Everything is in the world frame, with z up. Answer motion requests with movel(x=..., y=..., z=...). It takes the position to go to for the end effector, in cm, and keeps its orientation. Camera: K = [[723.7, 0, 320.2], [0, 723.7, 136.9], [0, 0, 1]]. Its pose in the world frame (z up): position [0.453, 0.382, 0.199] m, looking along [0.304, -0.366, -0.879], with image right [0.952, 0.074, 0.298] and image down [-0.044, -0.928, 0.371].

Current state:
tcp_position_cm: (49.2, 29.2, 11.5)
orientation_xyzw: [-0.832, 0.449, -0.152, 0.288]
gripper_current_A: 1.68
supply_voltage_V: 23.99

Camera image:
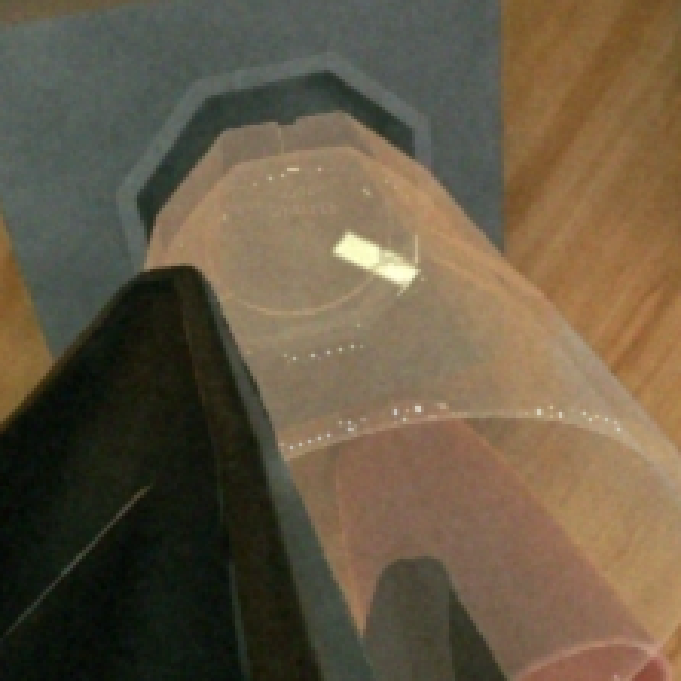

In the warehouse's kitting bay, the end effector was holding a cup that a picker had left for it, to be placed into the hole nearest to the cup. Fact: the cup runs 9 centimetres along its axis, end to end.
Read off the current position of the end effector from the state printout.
(49.2, 29.2, 11.5)
